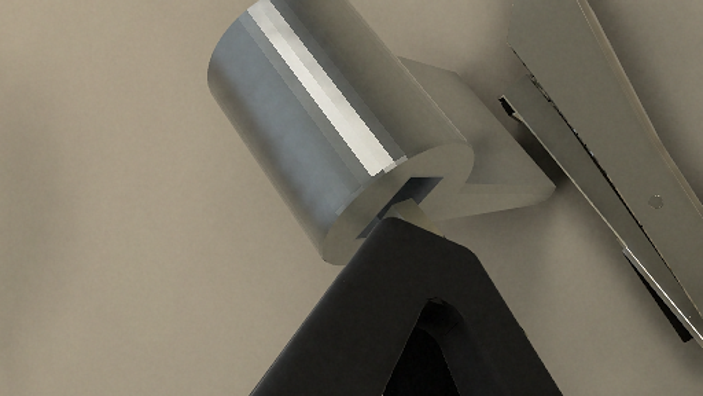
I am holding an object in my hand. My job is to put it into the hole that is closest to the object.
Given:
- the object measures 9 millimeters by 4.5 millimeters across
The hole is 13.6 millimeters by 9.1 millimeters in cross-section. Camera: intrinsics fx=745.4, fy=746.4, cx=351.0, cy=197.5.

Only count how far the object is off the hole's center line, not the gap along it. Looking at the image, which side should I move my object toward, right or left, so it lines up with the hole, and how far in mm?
Right, 3 mm

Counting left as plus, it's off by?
3 mm

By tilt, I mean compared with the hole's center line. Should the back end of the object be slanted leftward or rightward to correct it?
It should be slanted leftward.

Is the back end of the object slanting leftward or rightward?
It slants rightward.

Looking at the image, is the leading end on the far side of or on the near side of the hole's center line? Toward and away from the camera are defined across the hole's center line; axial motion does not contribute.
near side

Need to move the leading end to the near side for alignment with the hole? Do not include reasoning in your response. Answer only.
no

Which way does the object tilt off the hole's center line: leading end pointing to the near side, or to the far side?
near side

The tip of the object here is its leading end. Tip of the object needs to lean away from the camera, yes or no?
Yes

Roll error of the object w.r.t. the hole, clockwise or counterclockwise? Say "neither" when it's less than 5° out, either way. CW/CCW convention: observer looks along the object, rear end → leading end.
counterclockwise
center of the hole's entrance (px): (400, 207)
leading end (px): (386, 221)
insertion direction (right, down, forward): [-0.54, -0.74, 0.40]
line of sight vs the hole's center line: 69°
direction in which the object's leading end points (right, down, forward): [-0.60, -0.73, 0.33]
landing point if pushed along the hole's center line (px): (380, 212)
